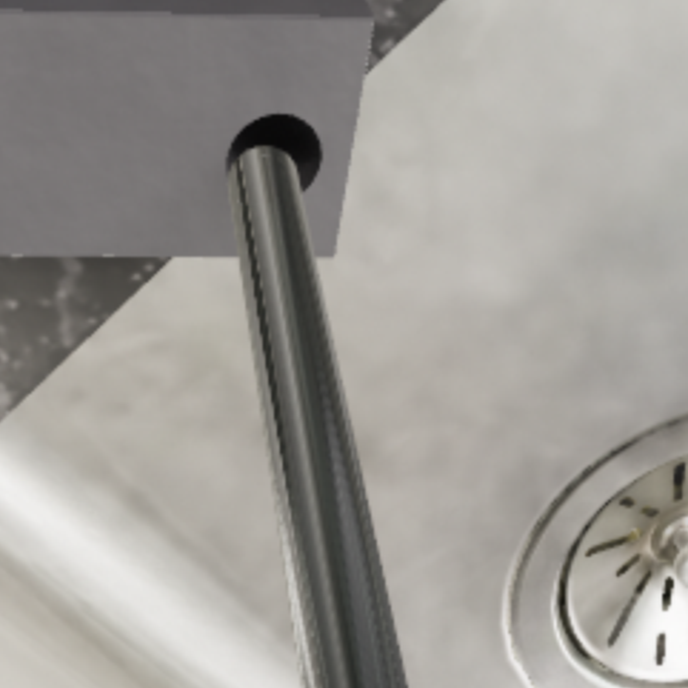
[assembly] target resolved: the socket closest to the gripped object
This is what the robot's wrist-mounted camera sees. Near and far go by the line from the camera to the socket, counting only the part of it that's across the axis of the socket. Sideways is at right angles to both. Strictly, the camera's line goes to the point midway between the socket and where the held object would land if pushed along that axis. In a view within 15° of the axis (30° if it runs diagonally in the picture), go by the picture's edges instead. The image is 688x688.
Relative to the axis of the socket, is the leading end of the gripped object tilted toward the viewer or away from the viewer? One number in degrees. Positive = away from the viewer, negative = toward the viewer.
6
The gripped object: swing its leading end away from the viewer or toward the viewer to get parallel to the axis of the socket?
toward
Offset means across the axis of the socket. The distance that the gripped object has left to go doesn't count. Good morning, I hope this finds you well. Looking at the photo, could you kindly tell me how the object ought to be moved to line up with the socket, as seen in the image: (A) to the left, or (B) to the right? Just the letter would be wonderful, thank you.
B
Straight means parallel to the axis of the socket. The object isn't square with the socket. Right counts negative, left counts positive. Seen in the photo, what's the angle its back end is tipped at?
4°
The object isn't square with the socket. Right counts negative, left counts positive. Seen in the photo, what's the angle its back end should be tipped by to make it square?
-4°
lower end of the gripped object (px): (262, 180)
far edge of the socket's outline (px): (290, 201)
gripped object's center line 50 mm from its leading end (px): (289, 326)
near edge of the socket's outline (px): (257, 118)
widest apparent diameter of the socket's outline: 100 px
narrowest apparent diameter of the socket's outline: 87 px
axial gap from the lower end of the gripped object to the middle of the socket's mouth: 6.1 mm
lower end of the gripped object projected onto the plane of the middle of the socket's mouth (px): (255, 161)
